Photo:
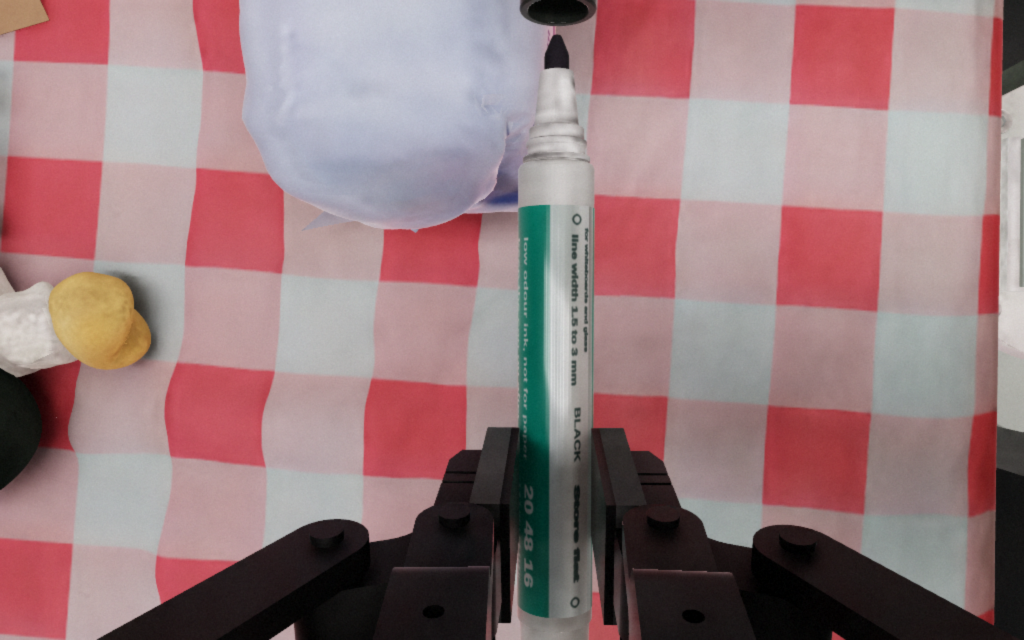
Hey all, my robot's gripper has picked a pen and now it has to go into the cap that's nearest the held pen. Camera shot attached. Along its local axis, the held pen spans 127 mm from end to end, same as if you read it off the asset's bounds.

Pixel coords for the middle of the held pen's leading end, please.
[556, 35]
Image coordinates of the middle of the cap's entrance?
[558, 11]
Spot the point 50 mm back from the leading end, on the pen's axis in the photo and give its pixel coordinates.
[556, 279]
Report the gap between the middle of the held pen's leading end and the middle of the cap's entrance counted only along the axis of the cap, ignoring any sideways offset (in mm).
6.9 mm
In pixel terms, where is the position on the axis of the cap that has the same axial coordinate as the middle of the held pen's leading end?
[557, 43]
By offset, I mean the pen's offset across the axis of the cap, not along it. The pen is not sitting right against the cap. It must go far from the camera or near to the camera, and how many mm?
Far from the camera, by 4.6 mm.
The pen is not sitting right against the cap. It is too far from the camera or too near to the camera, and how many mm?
Too near to the camera, by 4.6 mm.
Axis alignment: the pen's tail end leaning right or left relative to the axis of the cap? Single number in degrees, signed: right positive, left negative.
1
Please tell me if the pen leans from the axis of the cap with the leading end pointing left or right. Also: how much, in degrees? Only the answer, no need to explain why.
left, 1°
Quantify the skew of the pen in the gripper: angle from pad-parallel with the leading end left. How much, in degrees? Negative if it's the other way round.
0
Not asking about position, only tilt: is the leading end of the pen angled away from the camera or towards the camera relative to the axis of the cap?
towards
